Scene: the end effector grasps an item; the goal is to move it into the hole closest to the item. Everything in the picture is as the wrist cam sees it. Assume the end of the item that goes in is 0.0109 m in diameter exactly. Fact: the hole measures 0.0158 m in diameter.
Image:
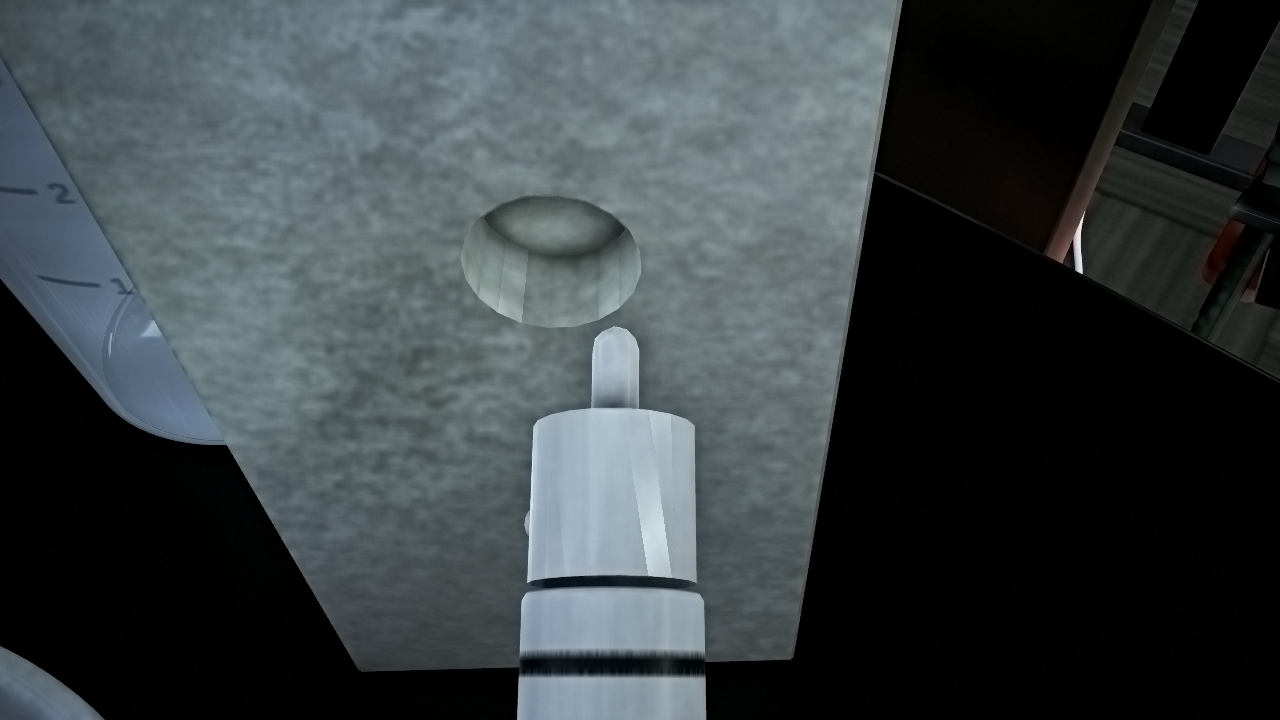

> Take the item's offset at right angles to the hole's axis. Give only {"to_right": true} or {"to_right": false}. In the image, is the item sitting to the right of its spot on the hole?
{"to_right": true}

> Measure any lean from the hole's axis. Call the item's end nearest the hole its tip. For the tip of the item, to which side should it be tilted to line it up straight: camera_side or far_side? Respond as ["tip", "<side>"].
["tip", "far_side"]

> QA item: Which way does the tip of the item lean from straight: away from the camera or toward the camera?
The tip leans 23.9° toward the camera.

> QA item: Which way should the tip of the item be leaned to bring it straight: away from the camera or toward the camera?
The tip should be leaned 23.9° away from the camera.

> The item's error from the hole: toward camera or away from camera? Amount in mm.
Toward camera, 9.6 mm.

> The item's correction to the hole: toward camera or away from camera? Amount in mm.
Away from camera, 9.6 mm.
